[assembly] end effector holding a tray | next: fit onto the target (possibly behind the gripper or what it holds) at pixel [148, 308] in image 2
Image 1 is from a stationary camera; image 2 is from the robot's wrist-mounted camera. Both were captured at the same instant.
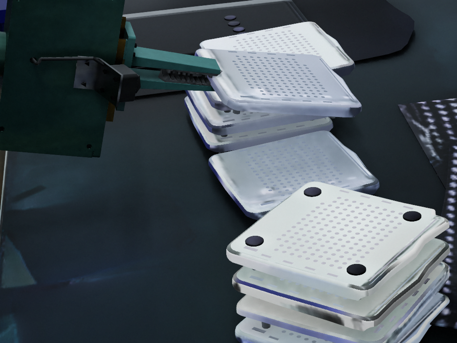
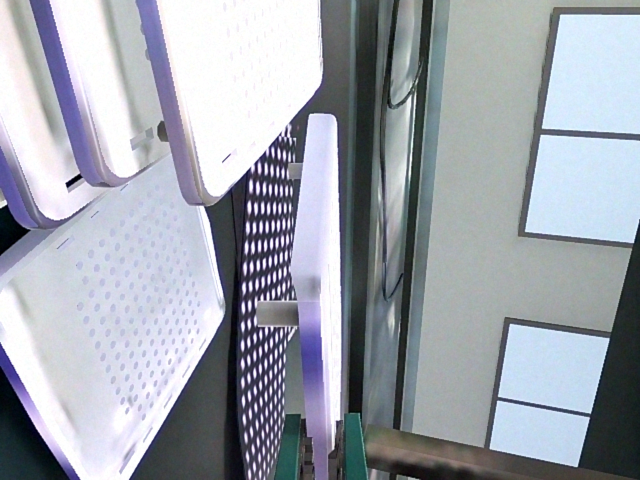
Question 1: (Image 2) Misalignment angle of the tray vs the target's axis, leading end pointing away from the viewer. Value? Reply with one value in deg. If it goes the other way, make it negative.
-10.5

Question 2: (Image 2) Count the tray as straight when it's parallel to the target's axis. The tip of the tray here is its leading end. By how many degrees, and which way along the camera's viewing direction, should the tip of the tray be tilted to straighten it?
10.5° away from the camera

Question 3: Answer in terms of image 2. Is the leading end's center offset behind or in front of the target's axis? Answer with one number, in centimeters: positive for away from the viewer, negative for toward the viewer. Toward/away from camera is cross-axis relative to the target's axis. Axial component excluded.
-1.68

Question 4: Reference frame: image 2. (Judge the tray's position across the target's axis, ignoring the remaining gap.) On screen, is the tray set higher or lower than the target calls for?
higher

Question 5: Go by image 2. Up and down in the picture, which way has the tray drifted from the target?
Up

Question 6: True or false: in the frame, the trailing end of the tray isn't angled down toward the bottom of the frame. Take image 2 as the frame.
True

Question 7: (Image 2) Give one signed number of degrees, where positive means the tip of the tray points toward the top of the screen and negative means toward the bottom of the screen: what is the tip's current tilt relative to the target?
-9.2
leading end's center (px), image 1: (270, 95)
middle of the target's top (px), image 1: (292, 168)
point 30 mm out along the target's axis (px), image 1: (289, 137)
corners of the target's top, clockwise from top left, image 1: (204, 156), (330, 127), (383, 181), (249, 214)
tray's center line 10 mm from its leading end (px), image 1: (272, 84)
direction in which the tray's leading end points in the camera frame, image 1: [-0.16, 0.90, 0.41]
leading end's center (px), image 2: (285, 324)
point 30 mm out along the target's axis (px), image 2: (214, 319)
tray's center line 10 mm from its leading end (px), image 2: (313, 324)
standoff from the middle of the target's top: 6.54 cm
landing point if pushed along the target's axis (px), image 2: (126, 298)
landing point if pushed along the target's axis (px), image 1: (276, 164)
